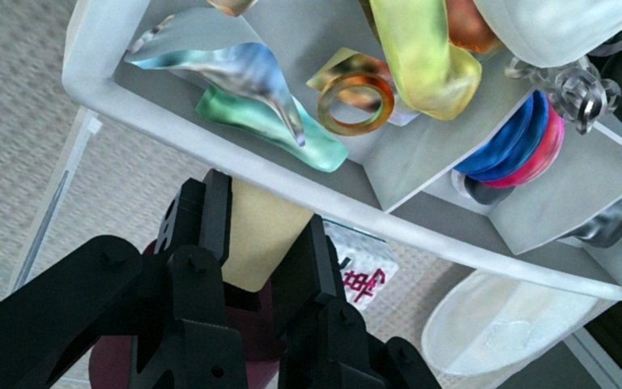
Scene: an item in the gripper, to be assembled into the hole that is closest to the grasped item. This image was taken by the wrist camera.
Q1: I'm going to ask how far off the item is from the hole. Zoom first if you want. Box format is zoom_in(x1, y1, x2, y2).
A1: zoom_in(60, 159, 290, 389)
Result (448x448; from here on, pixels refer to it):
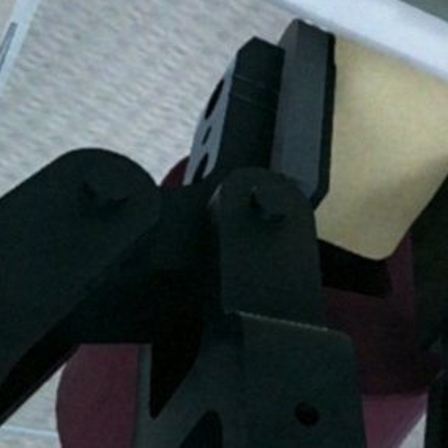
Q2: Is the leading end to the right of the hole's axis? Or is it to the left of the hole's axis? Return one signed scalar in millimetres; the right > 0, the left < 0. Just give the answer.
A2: -4.5
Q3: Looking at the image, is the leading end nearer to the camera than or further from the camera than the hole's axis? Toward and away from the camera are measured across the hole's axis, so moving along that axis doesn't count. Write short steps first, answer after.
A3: Leading end at [319, 214], hole at [324, 255]
Gap along the axis ≈ 13.5 mm
Pushed straight in, it lands at [284, 271]
Its miss has a component of 34.5 px nearer to the camera
Scale that way ≈ 3.54 px/mm
Offset = 34.5 / 3.54 = 9.7 mm
Final answer: Nearer
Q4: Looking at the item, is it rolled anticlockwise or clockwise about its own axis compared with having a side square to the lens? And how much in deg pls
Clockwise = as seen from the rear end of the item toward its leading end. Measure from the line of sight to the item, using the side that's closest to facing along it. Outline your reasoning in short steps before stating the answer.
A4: Across its leading end, its midline runs from [249, 187] to [386, 239]
Square to the camera, that would run from [255, 173] to [383, 254]
So it's rolled about 19° anticlockwise
Final answer: Anticlockwise, 19°
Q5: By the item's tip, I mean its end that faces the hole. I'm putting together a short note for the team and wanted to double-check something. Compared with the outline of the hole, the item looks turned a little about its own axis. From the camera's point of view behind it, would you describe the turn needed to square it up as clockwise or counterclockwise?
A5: Counterclockwise
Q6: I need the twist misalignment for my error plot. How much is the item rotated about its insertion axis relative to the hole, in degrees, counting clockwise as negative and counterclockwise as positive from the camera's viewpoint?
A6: -9°
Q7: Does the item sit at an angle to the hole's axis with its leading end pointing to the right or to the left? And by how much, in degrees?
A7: Left, 1°
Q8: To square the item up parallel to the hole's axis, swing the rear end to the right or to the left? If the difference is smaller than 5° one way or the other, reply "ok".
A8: ok
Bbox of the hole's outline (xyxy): [252, 207, 396, 302]
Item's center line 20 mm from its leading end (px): [378, 125]
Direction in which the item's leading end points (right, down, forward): [-0.52, 0.76, 0.39]
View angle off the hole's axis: 54°
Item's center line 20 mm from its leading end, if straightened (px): [376, 123]
